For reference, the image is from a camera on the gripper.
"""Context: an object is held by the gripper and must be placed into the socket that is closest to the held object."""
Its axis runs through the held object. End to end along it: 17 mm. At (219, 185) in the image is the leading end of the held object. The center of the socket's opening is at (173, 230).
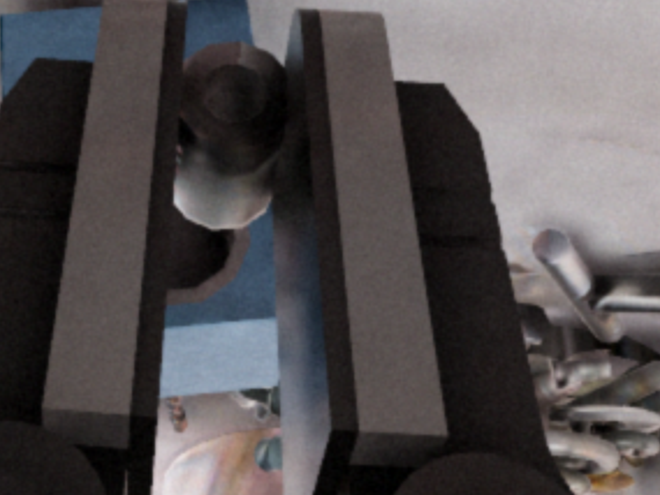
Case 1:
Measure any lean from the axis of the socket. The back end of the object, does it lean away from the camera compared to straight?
Yes

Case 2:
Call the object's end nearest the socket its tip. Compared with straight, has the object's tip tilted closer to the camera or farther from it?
Closer to the camera.

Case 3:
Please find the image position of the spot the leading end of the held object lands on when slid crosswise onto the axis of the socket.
(175, 135)

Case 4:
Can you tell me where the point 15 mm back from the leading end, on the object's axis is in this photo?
(232, 105)

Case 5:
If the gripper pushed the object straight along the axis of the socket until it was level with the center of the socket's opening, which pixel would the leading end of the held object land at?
(210, 274)

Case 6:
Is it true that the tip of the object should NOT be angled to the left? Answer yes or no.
yes

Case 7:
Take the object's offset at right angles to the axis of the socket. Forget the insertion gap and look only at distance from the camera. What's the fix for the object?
Move it away from the camera.

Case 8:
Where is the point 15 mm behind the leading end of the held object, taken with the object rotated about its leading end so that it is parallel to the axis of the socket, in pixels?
(226, 115)
